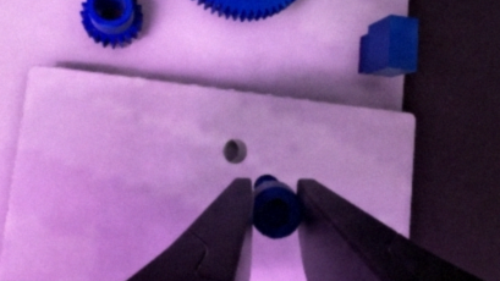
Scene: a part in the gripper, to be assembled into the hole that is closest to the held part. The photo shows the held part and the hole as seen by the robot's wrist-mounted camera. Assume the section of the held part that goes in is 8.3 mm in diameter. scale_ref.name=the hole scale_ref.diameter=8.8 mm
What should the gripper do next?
Tilt the part's rear end 12° right and 6° up in the image, pivoting on its leading end. Shift the part 4 mm left and 10 mm up in the image. Then guide it straight in.
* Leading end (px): (266, 187)
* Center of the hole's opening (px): (235, 151)
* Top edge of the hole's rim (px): (235, 139)
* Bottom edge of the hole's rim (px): (235, 163)
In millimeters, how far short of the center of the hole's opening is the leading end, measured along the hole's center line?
Hard to tell from nearly end-on: probably 18 to 34 mm. A look from the side would help.
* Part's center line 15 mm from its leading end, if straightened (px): (282, 193)
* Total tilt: 14°
